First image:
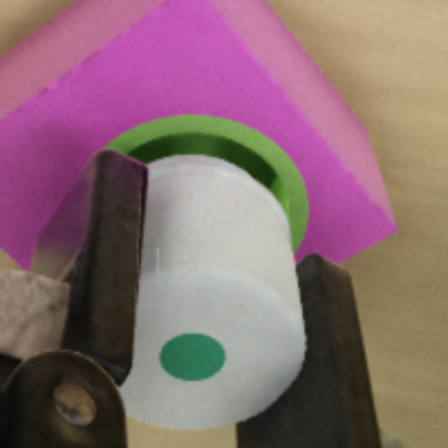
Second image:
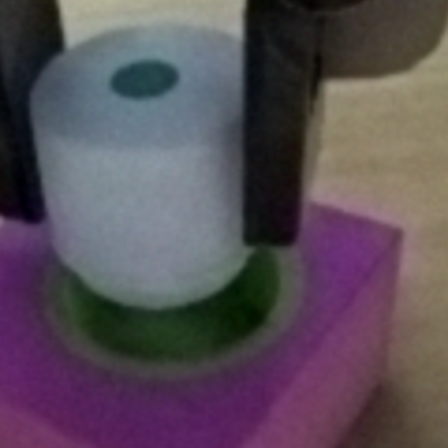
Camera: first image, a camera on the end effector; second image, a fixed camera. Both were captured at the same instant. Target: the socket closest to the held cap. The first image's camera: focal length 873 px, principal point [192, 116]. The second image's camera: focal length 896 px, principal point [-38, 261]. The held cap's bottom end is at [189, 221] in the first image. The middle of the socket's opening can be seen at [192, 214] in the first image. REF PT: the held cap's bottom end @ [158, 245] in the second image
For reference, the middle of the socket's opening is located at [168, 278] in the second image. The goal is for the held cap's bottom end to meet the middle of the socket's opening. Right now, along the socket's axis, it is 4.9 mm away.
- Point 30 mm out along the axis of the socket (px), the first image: [190, 349]
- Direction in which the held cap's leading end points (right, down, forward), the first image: [-0.02, -0.51, 0.86]
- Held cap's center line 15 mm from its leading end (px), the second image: [151, 165]
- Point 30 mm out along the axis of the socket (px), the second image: [149, 111]
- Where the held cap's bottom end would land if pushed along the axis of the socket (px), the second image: [160, 268]
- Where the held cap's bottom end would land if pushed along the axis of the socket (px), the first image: [190, 203]
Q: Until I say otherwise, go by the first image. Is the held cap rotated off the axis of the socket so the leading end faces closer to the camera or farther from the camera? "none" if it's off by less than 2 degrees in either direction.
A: none
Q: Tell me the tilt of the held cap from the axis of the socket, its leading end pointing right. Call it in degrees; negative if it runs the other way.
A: -1
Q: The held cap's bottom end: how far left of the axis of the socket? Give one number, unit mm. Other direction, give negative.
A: +0.4
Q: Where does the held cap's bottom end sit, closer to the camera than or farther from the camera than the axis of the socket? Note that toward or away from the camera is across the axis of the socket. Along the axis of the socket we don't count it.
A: Closer
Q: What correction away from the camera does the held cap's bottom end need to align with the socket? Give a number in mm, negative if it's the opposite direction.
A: +2.3
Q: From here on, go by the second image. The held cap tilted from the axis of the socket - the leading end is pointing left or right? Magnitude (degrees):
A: 1 degree left
